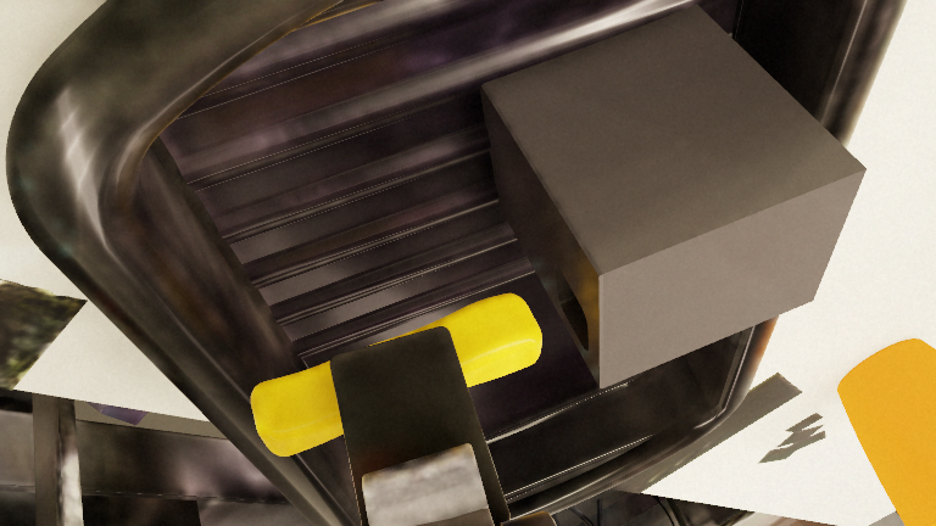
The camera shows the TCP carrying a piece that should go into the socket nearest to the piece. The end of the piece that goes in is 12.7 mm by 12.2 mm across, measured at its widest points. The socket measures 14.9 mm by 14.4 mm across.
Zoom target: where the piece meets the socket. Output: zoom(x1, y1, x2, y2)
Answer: zoom(410, 200, 650, 440)
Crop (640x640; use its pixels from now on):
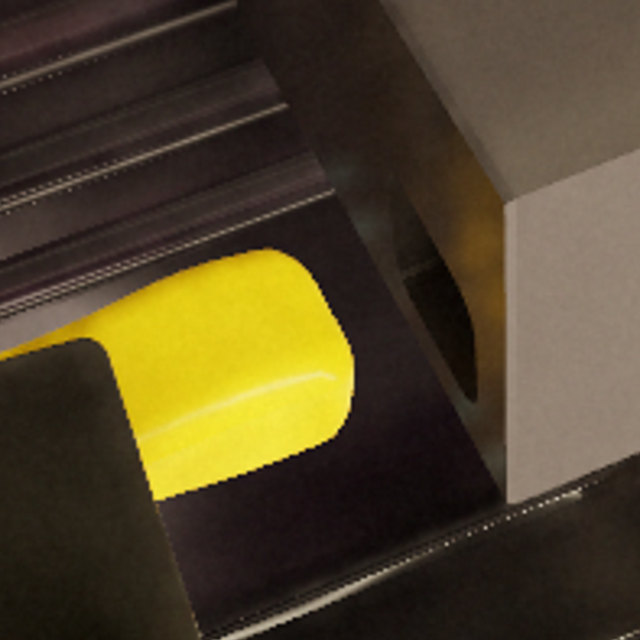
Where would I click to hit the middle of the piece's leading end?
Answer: [333, 331]
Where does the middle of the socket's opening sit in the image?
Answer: [432, 290]
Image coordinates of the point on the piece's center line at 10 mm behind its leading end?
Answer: [202, 380]
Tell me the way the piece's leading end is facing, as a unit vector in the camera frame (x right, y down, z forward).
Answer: [0.93, -0.33, 0.16]
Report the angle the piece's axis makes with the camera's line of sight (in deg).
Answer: 77.4°
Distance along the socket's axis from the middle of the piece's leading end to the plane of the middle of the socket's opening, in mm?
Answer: 8.3 mm
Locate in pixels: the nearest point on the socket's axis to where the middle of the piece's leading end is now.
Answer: [327, 333]
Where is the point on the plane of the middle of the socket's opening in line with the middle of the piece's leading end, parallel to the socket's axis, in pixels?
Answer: [440, 288]
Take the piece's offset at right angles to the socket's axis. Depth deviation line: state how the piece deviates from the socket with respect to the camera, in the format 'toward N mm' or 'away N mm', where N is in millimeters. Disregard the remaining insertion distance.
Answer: toward 2.8 mm
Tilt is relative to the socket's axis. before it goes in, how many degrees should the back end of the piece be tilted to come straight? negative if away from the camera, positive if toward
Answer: -3.7°
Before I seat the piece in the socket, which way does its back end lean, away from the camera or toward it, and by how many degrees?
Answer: Toward the camera, by 3.7 degrees.
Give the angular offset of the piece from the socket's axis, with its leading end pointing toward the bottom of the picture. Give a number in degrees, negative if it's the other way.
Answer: 1.2
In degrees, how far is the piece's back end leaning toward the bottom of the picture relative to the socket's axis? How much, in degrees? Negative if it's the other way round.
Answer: -1.2
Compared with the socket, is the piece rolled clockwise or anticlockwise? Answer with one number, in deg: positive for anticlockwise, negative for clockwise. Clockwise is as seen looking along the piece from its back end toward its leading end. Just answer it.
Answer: -6.0
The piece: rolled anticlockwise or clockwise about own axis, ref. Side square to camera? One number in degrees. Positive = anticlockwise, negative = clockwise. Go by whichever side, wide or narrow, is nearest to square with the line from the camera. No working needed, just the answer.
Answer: 25.0
